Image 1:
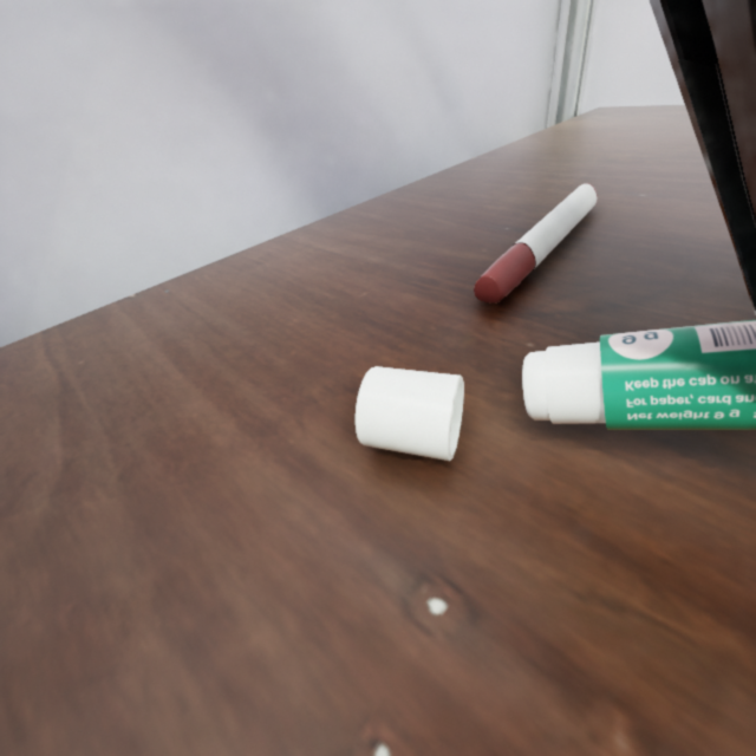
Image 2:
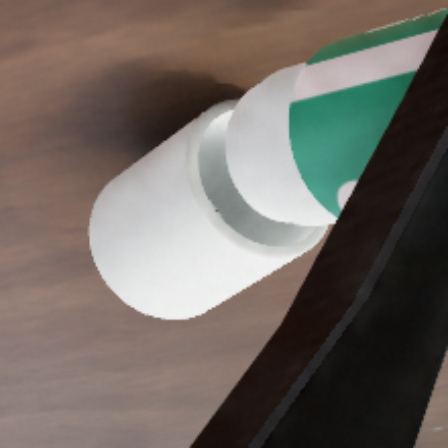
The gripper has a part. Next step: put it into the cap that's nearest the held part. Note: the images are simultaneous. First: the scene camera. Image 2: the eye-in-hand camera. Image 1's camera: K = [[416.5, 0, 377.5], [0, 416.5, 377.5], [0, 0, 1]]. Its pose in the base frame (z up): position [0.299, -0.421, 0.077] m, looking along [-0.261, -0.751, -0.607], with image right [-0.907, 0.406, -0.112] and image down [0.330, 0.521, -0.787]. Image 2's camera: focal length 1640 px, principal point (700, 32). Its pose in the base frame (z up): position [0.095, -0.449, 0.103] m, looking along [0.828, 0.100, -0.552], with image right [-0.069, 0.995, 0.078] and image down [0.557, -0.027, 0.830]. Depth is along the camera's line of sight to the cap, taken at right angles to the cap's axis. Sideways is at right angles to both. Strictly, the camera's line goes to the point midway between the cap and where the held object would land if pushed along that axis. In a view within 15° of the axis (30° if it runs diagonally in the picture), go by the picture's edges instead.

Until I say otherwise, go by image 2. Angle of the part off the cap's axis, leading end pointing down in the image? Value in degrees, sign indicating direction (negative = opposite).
-13
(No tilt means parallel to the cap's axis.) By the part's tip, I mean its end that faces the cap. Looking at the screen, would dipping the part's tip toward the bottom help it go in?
Yes
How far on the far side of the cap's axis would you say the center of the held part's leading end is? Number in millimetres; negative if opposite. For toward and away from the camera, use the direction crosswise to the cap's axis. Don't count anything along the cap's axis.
-9
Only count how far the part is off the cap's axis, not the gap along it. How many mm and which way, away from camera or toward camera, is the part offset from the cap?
9 mm toward the camera.
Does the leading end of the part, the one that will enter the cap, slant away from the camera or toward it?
away
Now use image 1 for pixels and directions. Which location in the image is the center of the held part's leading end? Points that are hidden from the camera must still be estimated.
(528, 386)
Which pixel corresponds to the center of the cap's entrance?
(457, 418)
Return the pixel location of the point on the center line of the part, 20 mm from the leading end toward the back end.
(635, 380)
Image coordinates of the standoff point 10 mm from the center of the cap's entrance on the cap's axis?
(502, 424)
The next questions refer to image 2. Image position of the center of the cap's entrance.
(263, 176)
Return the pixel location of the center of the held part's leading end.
(282, 151)
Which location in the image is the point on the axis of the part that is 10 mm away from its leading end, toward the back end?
(341, 138)
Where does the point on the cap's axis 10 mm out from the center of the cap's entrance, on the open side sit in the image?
(316, 141)
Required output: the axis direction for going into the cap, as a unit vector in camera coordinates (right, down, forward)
[-0.72, 0.43, 0.54]
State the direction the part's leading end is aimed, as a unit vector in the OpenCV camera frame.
[-0.75, 0.18, 0.63]
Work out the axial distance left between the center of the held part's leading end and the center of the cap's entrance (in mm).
14
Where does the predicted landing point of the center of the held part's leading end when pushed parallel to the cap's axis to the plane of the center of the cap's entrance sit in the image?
(203, 204)
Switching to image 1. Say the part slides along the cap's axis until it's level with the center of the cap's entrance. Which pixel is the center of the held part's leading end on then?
(462, 378)
